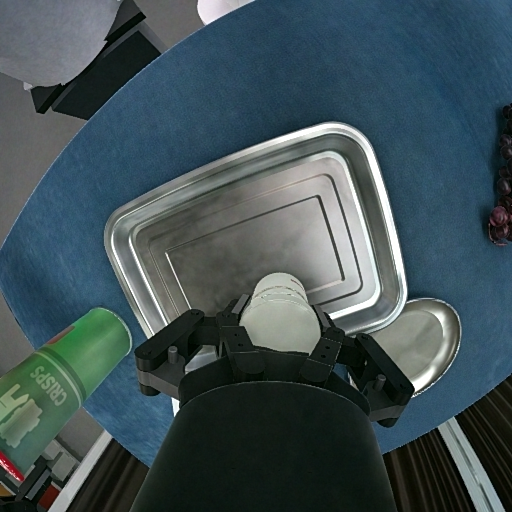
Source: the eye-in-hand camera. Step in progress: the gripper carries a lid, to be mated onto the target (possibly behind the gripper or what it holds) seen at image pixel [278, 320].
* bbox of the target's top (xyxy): [247, 292, 310, 346]
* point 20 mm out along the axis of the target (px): (278, 335)
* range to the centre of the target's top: 18.9 cm
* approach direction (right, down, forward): [0.09, -0.24, 0.97]
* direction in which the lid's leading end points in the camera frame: [0.10, -0.23, 0.97]
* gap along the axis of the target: 16.9 mm
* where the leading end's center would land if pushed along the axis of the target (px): (279, 318)
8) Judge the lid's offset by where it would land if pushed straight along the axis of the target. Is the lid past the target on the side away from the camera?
No
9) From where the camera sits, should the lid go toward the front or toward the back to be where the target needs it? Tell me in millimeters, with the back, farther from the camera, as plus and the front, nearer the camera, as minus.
+2.0 mm
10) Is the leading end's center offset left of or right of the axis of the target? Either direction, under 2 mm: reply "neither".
neither
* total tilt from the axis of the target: 1 degree
